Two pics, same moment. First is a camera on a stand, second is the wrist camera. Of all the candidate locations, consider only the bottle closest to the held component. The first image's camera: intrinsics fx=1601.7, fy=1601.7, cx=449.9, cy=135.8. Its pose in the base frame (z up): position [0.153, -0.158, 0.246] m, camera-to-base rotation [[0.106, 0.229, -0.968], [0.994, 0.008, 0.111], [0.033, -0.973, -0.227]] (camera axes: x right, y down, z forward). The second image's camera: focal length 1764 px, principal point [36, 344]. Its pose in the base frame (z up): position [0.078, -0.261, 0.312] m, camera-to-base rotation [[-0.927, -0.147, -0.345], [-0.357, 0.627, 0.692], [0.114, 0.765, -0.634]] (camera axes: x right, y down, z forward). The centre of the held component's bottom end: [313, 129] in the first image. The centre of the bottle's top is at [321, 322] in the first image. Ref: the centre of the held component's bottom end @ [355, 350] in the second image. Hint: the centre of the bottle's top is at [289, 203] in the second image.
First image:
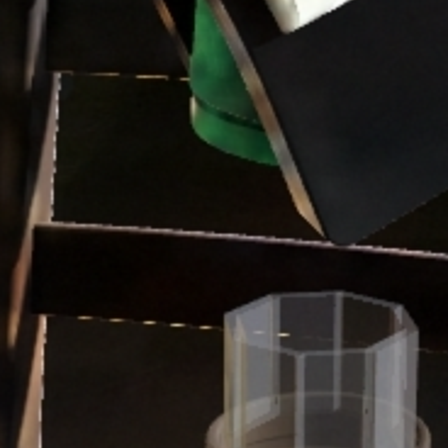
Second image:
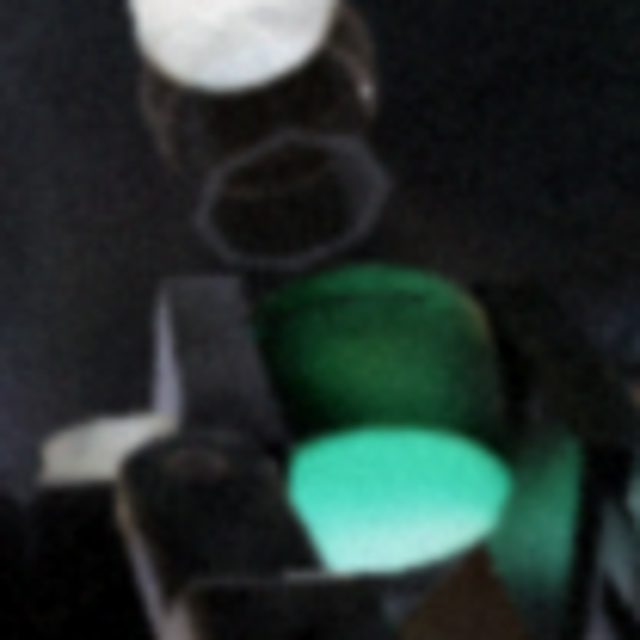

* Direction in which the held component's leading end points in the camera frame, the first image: [-0.10, 0.94, 0.31]
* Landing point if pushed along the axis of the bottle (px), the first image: [310, 316]
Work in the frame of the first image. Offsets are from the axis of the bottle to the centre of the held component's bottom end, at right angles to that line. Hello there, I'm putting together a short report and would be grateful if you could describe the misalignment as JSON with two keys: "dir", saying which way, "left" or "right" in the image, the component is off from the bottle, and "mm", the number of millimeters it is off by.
{"dir": "left", "mm": 1}
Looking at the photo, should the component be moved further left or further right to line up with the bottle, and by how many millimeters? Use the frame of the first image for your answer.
Further right, 1 mm
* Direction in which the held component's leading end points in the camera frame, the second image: [0.00, -0.78, 0.62]
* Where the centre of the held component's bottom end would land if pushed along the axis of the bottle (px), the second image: [310, 198]
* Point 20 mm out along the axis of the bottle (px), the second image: [332, 351]
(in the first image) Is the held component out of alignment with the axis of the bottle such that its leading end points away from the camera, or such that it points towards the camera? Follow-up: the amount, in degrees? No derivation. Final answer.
5 degrees away
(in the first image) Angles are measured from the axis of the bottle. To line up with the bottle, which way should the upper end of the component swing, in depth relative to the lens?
Away from the lens
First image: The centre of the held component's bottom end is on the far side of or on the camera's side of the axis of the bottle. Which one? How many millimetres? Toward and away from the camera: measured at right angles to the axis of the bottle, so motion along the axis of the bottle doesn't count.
2 mm to the far side
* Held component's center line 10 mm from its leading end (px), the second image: [367, 435]
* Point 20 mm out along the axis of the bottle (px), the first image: [324, 137]
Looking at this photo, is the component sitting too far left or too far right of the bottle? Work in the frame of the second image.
It's sitting too far right.
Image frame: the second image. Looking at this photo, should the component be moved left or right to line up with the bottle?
It should be moved left.
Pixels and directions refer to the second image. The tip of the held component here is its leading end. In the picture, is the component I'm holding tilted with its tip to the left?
No
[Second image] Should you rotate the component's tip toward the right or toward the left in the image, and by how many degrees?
Toward the left, 7°
